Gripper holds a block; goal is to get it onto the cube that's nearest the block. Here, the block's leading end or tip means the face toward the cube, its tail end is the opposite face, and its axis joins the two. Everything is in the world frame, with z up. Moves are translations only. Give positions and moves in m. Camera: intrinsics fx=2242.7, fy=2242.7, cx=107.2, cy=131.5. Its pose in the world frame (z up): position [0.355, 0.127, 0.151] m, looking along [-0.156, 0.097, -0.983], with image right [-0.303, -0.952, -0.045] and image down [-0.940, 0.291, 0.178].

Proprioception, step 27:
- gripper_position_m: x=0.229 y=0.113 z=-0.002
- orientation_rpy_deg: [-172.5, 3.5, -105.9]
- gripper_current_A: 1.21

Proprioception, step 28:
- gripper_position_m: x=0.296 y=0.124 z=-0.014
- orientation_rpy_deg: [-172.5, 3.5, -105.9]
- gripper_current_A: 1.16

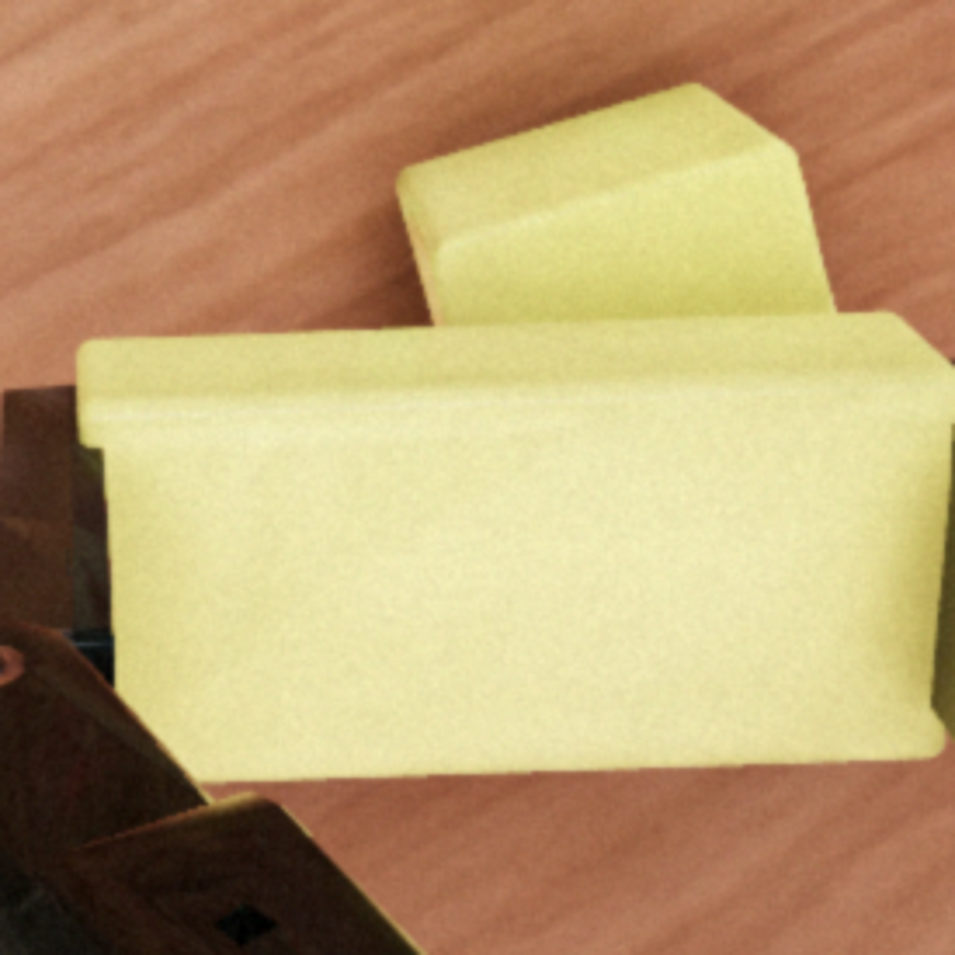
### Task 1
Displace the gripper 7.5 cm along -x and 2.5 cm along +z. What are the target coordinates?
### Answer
x=0.221 y=0.124 z=0.011
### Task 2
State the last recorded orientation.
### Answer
[-172.5, 3.5, -105.9]
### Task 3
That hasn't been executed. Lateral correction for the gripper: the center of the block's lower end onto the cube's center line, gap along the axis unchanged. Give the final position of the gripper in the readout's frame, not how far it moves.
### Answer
x=0.300 y=0.108 z=-0.014
